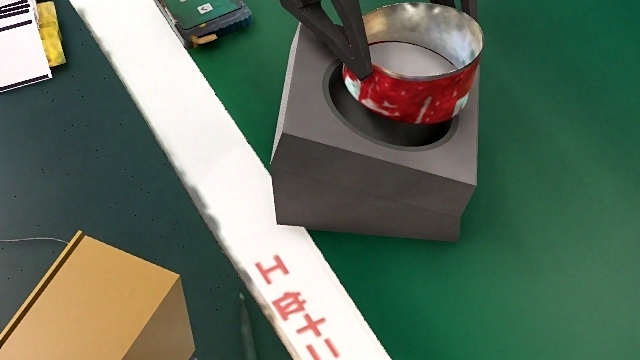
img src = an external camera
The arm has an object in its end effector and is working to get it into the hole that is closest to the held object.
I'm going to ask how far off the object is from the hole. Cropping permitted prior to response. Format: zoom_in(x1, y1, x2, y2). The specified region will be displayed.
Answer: zoom_in(230, 0, 490, 260)
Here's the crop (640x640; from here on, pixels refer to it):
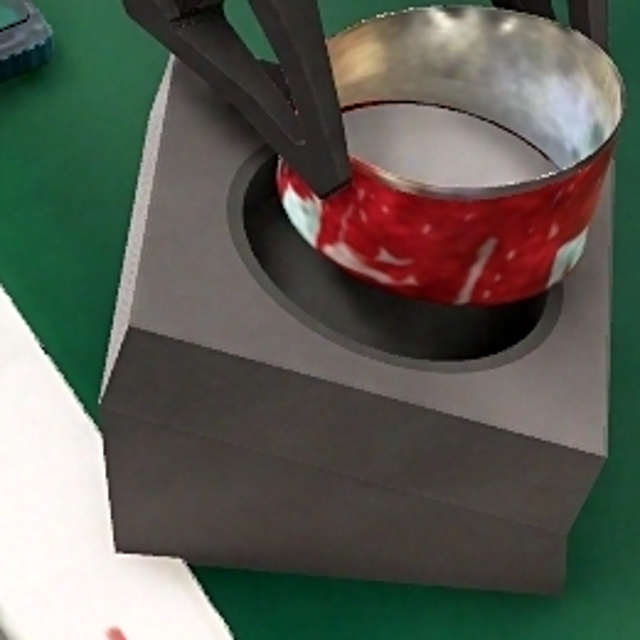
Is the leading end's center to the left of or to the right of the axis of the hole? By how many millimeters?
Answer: 4.1 mm right
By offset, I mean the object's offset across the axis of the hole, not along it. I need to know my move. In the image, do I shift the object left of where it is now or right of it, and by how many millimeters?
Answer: Left of it, 4.1 mm
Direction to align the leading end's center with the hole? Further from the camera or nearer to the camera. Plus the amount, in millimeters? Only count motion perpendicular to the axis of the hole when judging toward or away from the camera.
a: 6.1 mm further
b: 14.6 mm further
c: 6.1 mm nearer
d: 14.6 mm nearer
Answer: d
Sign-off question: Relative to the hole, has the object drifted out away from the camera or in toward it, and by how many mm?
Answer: Out away from the camera, 14.6 mm
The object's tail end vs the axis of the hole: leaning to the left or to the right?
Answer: left
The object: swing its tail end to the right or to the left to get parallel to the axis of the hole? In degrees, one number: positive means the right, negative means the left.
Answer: 6.4
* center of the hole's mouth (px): (396, 246)
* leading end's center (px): (432, 203)
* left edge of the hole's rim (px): (248, 183)
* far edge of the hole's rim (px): (435, 155)
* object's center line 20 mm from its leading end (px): (447, 145)
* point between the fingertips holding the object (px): (468, 157)
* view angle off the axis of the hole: 50.8°
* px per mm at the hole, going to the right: 3.8
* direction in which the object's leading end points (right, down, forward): [-0.17, 0.72, 0.68]
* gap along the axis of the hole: 6.6 mm
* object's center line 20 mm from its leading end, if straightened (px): (455, 148)
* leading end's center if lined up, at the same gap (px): (404, 228)
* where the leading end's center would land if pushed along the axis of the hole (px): (424, 220)
